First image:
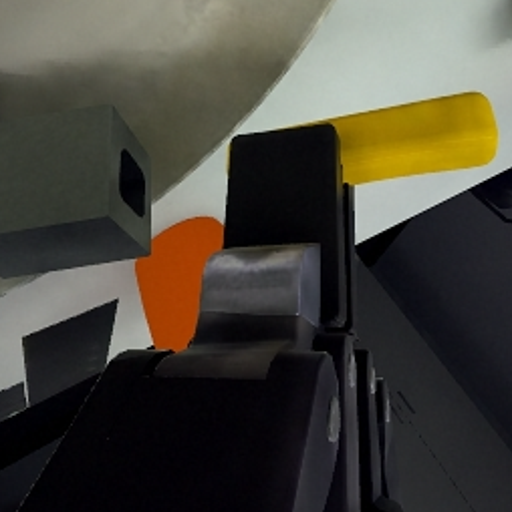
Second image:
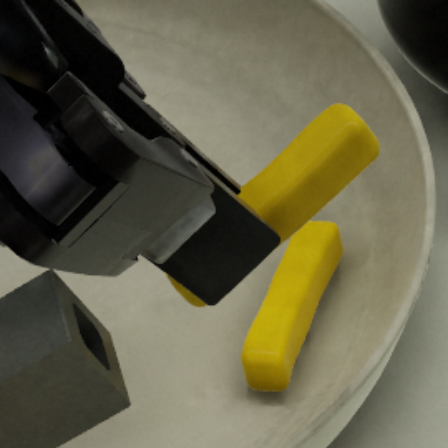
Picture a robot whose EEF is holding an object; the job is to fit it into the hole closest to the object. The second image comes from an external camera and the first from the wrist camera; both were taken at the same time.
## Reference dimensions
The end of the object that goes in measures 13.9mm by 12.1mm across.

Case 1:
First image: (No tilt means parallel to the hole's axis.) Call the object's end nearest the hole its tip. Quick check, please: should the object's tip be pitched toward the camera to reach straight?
Yes
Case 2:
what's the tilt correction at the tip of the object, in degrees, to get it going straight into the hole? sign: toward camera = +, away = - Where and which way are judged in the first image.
+12°
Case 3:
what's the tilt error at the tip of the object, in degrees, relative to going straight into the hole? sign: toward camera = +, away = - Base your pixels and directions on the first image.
-12°
